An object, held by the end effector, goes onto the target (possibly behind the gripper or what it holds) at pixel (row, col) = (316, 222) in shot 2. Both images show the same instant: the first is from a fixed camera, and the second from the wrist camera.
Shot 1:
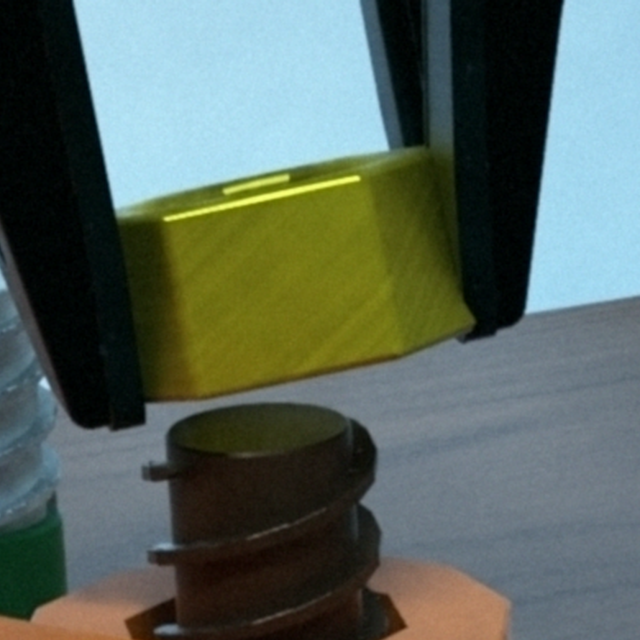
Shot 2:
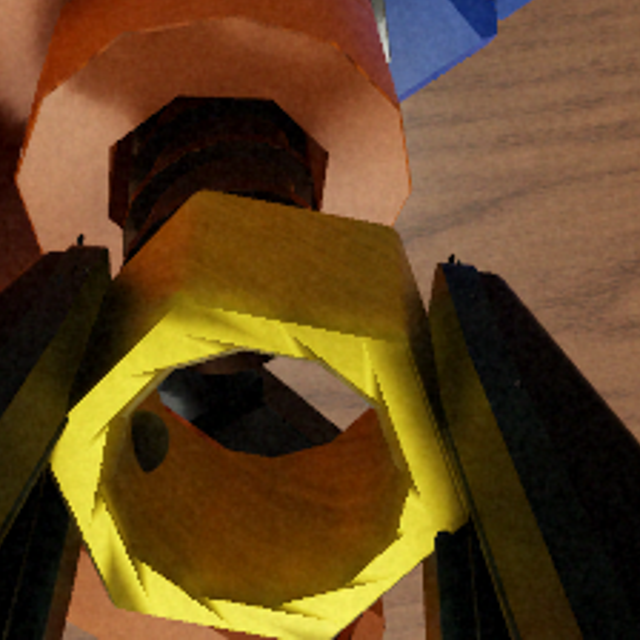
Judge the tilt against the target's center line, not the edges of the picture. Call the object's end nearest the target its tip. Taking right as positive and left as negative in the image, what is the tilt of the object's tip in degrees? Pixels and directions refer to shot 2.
6°
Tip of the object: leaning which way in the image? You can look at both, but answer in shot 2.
Right
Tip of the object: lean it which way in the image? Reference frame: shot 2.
Left
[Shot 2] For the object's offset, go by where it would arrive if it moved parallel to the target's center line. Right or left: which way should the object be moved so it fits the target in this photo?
left
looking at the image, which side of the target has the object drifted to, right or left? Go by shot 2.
right
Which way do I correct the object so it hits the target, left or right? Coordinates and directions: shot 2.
left
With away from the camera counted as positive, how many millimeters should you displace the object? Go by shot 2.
1 mm
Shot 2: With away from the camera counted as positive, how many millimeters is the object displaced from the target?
-1 mm
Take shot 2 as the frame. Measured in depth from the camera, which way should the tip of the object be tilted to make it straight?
Toward the camera
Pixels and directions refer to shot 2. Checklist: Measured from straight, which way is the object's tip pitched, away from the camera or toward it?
The tip is pitched 12° away from the camera.
